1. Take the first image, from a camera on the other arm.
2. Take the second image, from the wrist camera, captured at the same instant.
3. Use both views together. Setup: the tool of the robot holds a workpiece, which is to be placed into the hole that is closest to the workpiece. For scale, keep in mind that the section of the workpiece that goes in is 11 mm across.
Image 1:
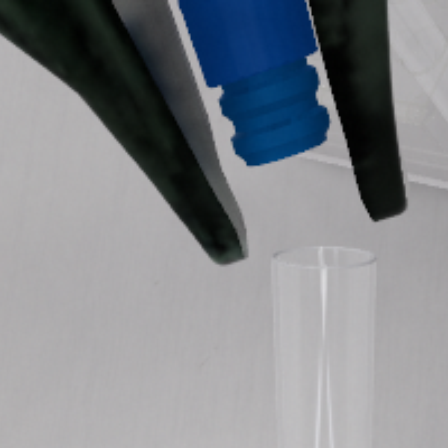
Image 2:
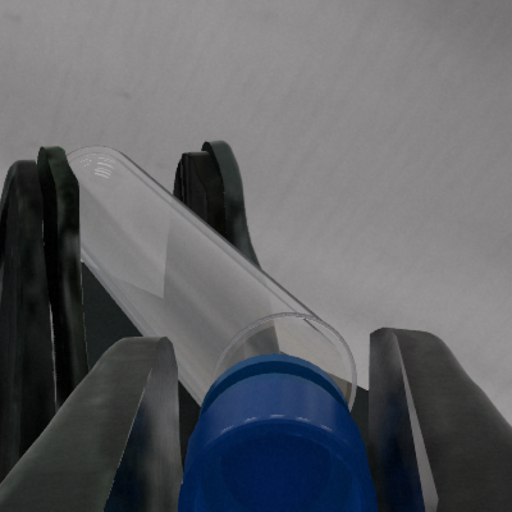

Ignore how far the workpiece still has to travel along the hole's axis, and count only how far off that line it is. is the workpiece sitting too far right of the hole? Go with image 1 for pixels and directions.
no
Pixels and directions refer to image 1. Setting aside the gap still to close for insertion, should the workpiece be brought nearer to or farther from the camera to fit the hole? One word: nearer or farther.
nearer
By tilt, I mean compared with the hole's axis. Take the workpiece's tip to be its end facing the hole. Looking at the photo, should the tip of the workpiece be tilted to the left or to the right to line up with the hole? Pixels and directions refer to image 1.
To the left.
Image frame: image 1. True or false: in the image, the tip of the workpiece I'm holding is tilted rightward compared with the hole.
True
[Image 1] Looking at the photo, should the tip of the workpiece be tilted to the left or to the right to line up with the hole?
To the left.
